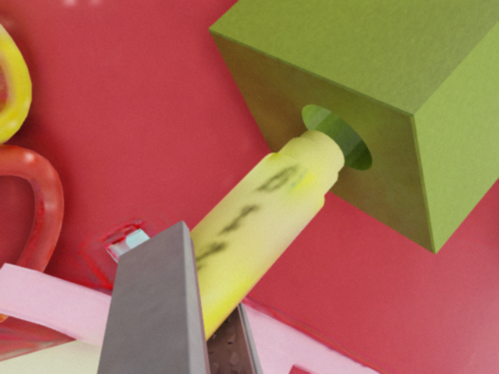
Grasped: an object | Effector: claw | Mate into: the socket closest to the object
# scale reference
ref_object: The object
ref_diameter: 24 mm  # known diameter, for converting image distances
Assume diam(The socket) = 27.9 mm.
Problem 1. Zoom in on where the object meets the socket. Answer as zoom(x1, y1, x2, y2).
zoom(150, 70, 420, 340)
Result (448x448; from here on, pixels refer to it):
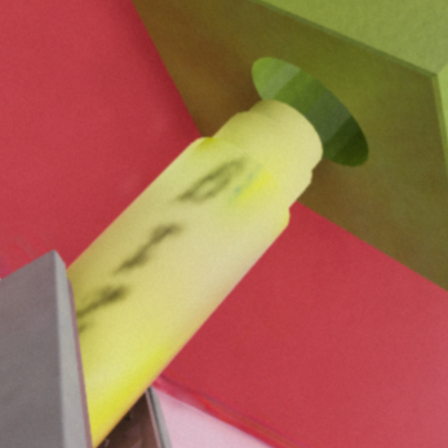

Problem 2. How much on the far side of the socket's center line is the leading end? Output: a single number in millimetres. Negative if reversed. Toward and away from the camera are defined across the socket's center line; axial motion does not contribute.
10.3

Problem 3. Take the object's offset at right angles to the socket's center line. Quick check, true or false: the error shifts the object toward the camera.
False

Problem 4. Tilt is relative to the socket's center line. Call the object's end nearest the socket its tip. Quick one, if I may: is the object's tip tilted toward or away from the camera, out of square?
Away

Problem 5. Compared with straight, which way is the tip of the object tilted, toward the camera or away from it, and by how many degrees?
Away from the camera, 14°

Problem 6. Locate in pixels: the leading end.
[285, 134]

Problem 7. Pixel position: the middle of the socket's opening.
[308, 113]

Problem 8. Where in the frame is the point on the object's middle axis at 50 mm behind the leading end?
[123, 310]

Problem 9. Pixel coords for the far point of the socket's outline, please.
[290, 132]

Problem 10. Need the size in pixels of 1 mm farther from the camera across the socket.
2.0

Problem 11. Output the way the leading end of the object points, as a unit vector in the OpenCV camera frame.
[0.63, -0.64, 0.44]

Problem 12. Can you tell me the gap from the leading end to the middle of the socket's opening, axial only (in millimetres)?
2.3 mm

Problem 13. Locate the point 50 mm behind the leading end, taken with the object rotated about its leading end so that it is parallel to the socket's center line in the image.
[113, 318]

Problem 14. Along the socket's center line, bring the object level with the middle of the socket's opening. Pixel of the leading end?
[293, 126]

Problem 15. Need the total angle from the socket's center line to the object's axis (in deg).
14°

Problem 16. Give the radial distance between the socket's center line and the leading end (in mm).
10.3 mm
